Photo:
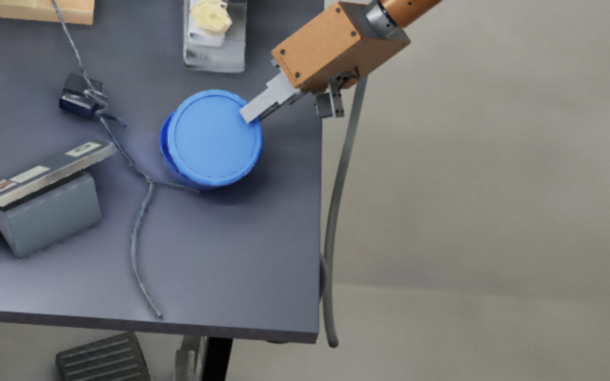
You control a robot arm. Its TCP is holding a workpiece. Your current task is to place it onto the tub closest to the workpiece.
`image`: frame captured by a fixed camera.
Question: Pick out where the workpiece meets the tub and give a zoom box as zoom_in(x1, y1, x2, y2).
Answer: zoom_in(130, 50, 310, 230)
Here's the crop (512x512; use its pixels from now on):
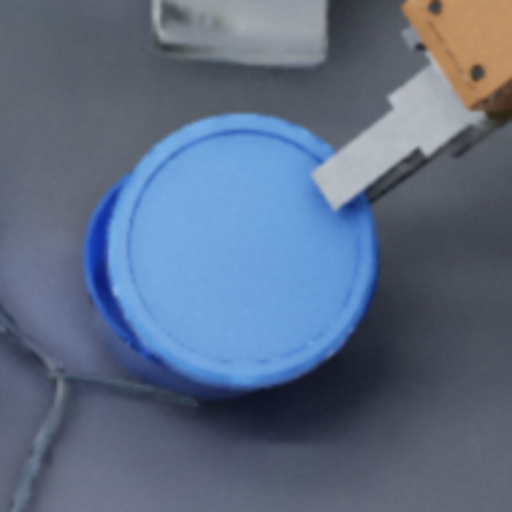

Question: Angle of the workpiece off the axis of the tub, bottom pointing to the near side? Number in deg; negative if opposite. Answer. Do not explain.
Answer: -11

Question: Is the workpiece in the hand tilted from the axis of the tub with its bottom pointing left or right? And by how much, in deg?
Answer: Left, 2°

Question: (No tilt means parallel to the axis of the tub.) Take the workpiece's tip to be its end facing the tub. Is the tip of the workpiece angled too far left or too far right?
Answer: Too far left

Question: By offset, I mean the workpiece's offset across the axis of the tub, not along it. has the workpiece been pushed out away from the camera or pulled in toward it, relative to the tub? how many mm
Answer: pulled in toward the camera, 6.8 mm

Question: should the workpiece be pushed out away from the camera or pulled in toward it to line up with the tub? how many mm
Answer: pushed out away from the camera, 6.8 mm
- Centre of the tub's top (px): [209, 257]
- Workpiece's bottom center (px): [241, 254]
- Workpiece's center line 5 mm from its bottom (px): [243, 249]
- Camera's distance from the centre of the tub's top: 229.8 cm
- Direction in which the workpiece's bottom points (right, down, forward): [-0.12, 0.32, 0.94]
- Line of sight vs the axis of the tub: 31°
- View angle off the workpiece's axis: 20°
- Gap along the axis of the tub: 17.1 mm
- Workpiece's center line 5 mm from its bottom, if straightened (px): [243, 246]
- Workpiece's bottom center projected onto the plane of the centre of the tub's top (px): [238, 279]
